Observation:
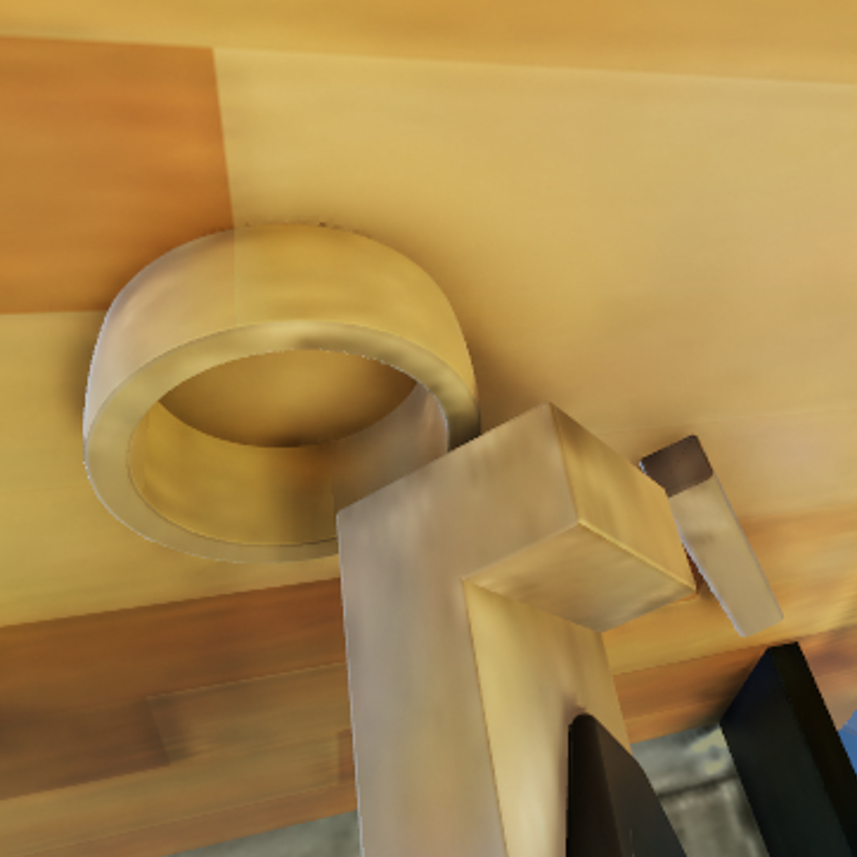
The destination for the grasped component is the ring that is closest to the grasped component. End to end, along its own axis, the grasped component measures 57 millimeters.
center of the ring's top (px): x=299, y=459
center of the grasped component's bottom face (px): x=511, y=498
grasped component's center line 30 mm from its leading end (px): x=565, y=755
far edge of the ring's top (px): x=331, y=558
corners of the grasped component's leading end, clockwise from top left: x=333, y=511, x=549, y=396, x=664, y=486, x=484, y=573
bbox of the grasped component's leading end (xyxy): [333, 396, 664, 573]
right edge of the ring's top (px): x=484, y=424
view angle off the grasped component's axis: 62.1°
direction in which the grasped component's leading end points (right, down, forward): [-0.25, -0.78, 0.57]
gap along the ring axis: 3.8 mm
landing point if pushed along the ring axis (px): x=505, y=473

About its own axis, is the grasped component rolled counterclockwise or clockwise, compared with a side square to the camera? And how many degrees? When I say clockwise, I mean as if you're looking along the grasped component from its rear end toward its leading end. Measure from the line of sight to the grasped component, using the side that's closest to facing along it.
counterclockwise, 27.8°

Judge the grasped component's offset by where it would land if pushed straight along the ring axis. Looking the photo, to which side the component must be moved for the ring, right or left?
Left

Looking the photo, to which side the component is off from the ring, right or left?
Right

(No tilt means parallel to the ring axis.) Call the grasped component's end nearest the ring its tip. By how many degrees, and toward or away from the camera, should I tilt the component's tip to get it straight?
6.8 degrees, away from the camera.

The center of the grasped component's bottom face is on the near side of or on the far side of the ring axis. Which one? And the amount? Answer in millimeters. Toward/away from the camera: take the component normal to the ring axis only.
far side, 10.1 mm

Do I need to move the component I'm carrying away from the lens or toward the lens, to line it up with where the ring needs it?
I need to move it toward the lens.
